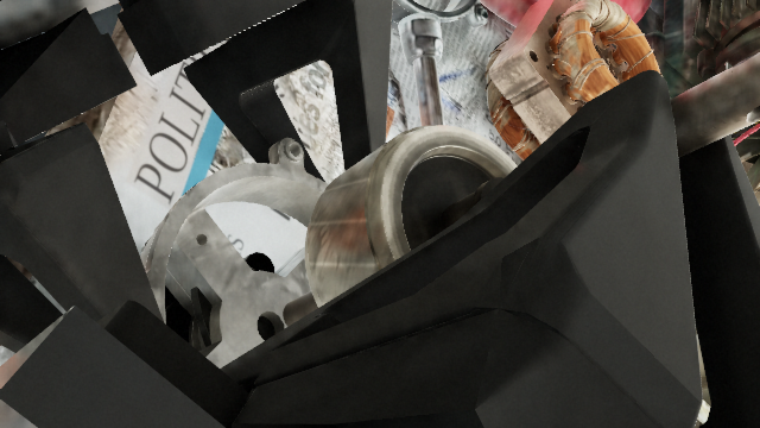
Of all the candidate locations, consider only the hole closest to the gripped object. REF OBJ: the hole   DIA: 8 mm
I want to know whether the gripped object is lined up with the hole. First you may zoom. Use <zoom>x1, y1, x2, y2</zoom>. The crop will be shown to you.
<zoom>220, 260, 350, 390</zoom>
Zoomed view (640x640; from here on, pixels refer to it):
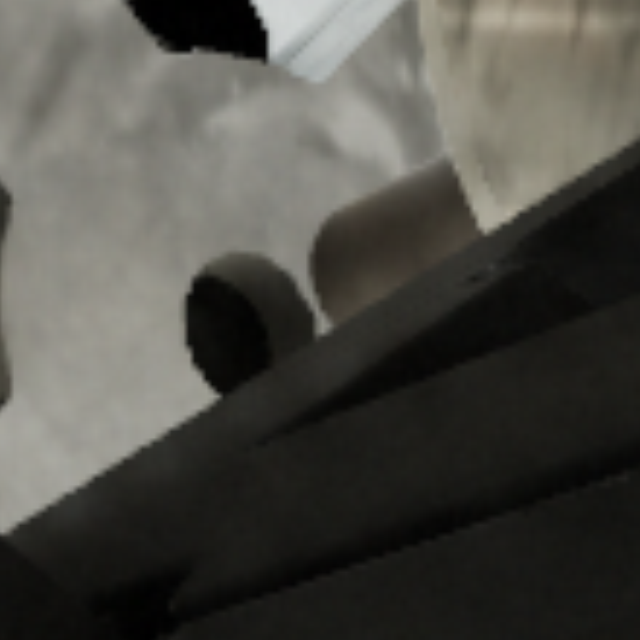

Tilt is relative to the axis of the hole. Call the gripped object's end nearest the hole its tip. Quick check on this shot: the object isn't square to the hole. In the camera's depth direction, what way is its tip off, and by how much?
Away from the camera, 7°

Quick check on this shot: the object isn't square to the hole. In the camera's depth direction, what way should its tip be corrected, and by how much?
Toward the camera, 7°

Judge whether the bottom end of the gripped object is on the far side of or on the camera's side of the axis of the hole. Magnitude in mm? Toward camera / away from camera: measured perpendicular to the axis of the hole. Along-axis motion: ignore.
4 mm to the far side
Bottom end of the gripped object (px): [376, 274]
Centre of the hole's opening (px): [251, 331]
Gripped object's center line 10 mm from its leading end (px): [477, 224]
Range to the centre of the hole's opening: 21.9 cm
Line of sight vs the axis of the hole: 38 deg
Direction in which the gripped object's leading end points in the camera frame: [-0.57, 0.34, 0.75]
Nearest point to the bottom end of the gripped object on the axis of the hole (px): [325, 298]
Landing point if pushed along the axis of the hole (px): [303, 307]
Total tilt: 7 deg
